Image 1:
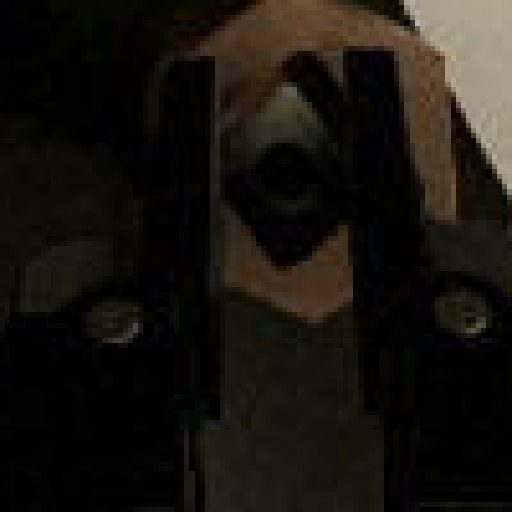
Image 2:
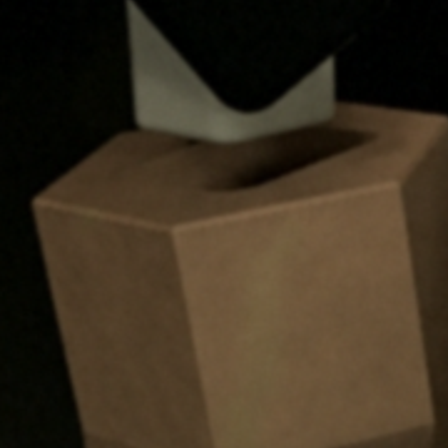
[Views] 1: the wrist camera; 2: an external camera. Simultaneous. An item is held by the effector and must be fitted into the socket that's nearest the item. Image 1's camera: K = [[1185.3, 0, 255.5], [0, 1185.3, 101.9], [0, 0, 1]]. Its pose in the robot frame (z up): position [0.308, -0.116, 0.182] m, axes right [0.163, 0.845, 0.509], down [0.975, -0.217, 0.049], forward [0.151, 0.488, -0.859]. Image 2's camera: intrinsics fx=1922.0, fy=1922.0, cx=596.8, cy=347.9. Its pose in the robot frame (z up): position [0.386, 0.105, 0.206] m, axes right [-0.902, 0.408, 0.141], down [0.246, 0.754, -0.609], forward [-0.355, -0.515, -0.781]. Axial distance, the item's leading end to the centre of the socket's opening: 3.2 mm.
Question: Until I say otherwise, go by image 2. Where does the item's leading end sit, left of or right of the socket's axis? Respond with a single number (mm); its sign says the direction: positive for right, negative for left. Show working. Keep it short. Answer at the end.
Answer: Leading end at (237, 124), socket at (248, 155)
Gap along the axis ≈ 3.2 mm
Pushed straight in, it lands at (242, 152)
Its miss has a component of 5.2 px left
Scale that way ≈ 9.21 px/mm
Offset = 5.2 / 9.21 = 0.6 mm
Final answer: -0.6
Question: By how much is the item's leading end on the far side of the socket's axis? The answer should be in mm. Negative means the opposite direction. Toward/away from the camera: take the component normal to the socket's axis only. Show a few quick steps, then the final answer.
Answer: Leading end at (237, 124), socket at (248, 155)
Gap along the axis ≈ 3.2 mm
Pushed straight in, it lands at (242, 152)
Its miss has a component of 4.7 px farther from the camera
Scale that way ≈ 2.43 px/mm
Offset = 4.7 / 2.43 = 1.9 mm
Final answer: 1.9
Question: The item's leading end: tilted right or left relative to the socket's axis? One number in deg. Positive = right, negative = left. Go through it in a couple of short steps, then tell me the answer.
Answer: Leading end at (237, 124)
10 mm back along its center line: (232, 33)
If it were straight, that would be at (221, 35)
The difference has a component of 11.0 px right
At about 9.39 px/mm, that's 11.0 / 9.39 = 1.2 mm
Its back end leans asin(1.2 / 10) = 7° that way, so its leading end points left
Final answer: -7
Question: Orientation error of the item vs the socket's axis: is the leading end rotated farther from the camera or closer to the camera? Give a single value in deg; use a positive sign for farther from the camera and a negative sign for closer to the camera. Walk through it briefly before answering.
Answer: If it were straight, the item would be seen about 76° from end-on
It's seen about 76° from end-on
Its back end leans 76 - 76 = 0°
Final answer: 0
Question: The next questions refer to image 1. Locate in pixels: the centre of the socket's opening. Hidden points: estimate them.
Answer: (299, 157)
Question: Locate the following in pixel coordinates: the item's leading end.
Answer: (285, 165)
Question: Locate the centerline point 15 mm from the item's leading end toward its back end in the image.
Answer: (284, 177)
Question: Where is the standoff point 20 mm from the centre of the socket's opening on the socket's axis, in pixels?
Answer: (301, 192)
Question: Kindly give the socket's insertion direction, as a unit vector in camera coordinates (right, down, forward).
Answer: [0.03, -0.16, 0.99]
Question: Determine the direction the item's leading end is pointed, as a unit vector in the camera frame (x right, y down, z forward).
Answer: [0.03, -0.04, 1.00]
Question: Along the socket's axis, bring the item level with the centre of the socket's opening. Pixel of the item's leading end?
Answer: (285, 160)
